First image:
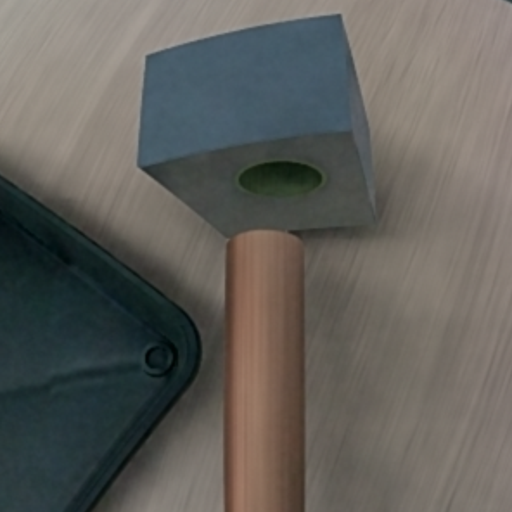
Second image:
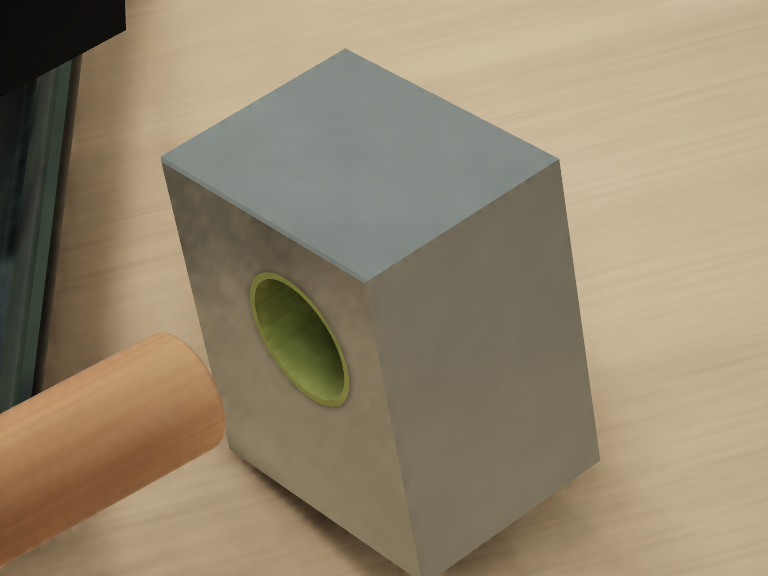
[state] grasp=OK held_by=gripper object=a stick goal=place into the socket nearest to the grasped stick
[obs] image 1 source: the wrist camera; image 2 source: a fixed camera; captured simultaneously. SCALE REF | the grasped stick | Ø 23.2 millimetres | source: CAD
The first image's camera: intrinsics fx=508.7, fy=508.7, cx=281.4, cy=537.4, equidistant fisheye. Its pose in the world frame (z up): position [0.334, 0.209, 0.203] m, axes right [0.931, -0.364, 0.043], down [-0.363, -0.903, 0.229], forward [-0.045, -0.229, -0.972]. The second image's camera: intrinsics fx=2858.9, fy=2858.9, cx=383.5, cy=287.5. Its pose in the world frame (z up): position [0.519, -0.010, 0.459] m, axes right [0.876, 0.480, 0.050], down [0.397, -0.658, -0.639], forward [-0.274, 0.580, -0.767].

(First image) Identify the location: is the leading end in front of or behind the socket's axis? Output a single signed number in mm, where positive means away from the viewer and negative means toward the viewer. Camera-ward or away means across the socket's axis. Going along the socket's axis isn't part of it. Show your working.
The first image: leading end at (265, 243), socket at (280, 180)
The second image: leading end at (189, 388), socket at (298, 339)
Let g be the gap along the axis, d the offset away from the first image's camera, and s the offset to the right in the first image
s ≈ -5.0 mm
In the first image it looks 19.9 mm out along the axis: 0.89 g + 0.45 d + 0.01 s = 19.9
In the second image it looks -3.3 mm across the axis (down is positive): 0.54 d + 0.84 s = -3.3
Solving: g = 21.6 mm, d = 1.7 mm
=> 1.7
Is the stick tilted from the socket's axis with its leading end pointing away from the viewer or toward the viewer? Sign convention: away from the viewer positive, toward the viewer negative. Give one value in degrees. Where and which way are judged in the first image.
5
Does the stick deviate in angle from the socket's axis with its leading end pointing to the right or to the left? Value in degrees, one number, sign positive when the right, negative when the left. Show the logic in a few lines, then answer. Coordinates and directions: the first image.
Leading end at (265, 243)
50 mm back along its center line: (264, 404)
If it were straight, that would be at (268, 405)
The difference has a component of 3.7 px to the left
At about 3.46 px/mm, that's 3.7 / 3.46 = 1.1 mm
Its tail end leans asin(1.1 / 50) = 1° that way, so its leading end points to the right
=> 1
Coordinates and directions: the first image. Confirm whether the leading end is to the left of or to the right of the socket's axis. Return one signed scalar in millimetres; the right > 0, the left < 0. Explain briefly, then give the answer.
Leading end at (265, 243), socket at (280, 180)
Gap along the axis ≈ 21.6 mm
Pushed straight in, it lands at (264, 182)
Its miss has a component of 16.6 px to the left
Scale that way ≈ 3.29 px/mm
Offset = 16.6 / 3.29 = 5.0 mm
=> -5.0
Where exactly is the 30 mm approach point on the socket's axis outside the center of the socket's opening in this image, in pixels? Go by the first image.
(282, 267)
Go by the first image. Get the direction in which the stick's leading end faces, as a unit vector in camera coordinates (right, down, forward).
[0.00, -0.99, -0.15]
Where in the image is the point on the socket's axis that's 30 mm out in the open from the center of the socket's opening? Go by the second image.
(169, 423)
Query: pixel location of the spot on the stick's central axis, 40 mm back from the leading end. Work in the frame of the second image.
(4, 487)
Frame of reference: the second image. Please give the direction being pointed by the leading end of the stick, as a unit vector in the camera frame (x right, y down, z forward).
[0.76, -0.41, 0.50]
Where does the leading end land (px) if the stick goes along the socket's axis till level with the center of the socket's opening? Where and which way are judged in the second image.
(281, 329)
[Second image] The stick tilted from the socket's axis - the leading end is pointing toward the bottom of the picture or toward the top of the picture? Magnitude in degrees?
down, 4°
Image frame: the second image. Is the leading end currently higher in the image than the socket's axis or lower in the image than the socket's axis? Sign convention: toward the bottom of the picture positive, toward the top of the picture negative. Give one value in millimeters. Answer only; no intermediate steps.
-3.3
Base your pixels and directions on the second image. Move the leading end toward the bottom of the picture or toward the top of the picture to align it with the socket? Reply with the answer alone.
down
